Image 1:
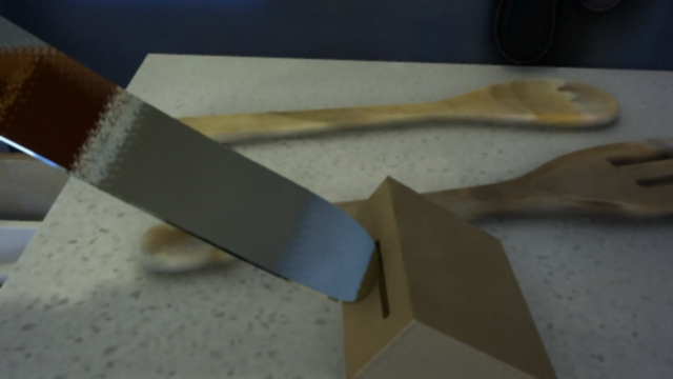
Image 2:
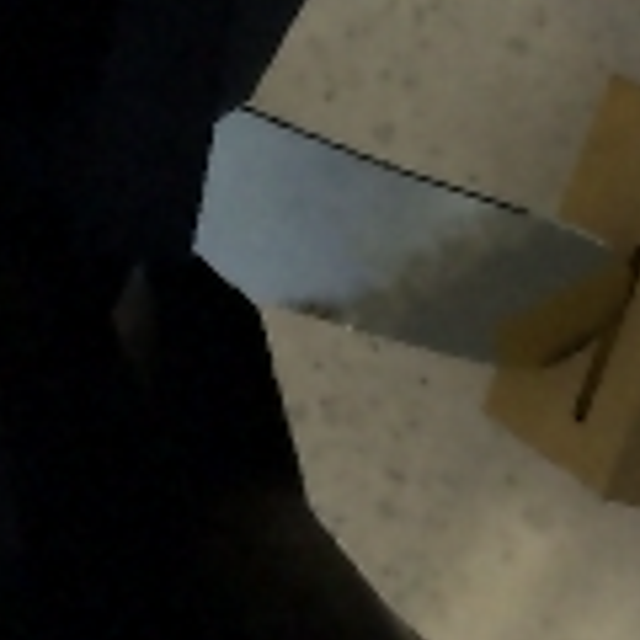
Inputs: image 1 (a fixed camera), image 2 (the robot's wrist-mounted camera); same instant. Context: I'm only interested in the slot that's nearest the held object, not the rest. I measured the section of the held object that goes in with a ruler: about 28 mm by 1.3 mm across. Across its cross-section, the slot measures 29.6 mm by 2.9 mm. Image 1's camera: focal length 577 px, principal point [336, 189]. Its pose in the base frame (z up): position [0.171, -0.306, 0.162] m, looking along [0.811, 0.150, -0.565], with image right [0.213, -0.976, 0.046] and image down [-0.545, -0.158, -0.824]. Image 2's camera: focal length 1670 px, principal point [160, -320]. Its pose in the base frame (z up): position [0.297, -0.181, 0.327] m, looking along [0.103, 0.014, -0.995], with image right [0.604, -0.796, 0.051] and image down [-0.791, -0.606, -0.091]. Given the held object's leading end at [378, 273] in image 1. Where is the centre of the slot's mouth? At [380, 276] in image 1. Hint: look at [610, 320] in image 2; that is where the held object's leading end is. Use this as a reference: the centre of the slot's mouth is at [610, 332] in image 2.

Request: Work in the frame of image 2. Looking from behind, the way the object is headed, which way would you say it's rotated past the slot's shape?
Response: Clockwise.
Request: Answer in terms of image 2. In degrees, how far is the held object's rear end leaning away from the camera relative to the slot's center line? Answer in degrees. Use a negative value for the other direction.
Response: 0
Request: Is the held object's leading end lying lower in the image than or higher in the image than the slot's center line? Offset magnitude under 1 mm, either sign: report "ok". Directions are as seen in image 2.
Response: higher
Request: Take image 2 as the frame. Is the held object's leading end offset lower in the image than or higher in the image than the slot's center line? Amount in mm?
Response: higher, 1.7 mm
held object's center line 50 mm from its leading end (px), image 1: [211, 191]
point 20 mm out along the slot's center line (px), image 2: [530, 309]
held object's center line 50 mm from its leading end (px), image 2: [396, 258]
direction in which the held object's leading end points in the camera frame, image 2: [0.76, 0.38, 0.52]
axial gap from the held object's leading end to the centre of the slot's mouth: 0.2 mm
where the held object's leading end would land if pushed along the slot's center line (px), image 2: [611, 321]
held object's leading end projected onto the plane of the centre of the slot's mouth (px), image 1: [379, 273]
